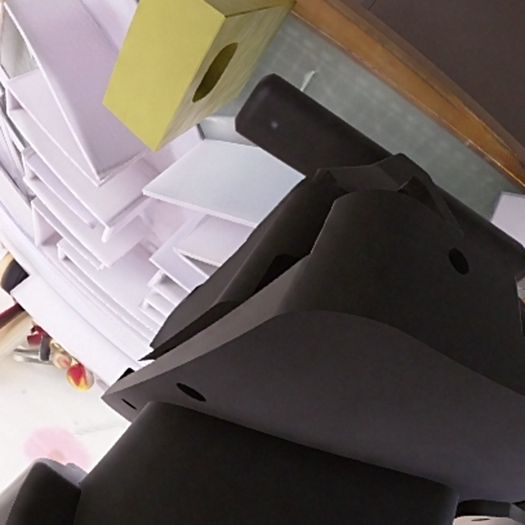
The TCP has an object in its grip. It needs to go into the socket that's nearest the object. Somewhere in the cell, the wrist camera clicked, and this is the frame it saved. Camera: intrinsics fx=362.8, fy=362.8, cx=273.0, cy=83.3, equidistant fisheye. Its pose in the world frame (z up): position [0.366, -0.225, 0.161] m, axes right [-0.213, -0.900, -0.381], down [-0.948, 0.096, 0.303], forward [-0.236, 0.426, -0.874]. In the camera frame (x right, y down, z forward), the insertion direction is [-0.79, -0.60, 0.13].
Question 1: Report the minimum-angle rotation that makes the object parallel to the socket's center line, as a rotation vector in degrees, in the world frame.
[-6, 6, 0]

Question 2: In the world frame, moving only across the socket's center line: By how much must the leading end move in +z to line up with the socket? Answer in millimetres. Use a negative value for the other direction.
-4.4

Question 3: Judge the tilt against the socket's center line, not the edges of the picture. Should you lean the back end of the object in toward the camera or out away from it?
toward

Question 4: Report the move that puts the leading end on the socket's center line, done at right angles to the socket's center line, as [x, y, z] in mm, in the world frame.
[-2.2, 2.2, -4.4]

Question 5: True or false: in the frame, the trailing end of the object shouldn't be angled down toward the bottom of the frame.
False

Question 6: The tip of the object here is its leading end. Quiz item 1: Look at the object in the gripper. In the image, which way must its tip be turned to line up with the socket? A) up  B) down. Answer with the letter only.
A

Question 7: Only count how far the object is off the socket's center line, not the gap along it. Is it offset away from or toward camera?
Toward

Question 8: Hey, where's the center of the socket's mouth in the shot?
(215, 72)

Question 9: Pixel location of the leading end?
(248, 98)

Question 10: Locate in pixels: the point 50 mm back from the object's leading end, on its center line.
(367, 176)

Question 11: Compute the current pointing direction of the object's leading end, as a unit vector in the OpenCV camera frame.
[-0.83, -0.56, 0.00]

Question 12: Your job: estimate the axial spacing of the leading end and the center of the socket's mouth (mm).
16.3 mm

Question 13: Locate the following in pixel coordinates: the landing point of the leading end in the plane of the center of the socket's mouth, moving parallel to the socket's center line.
(212, 69)

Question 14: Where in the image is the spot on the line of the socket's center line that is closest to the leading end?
(249, 100)

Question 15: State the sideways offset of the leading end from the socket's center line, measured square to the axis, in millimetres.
5.3 mm
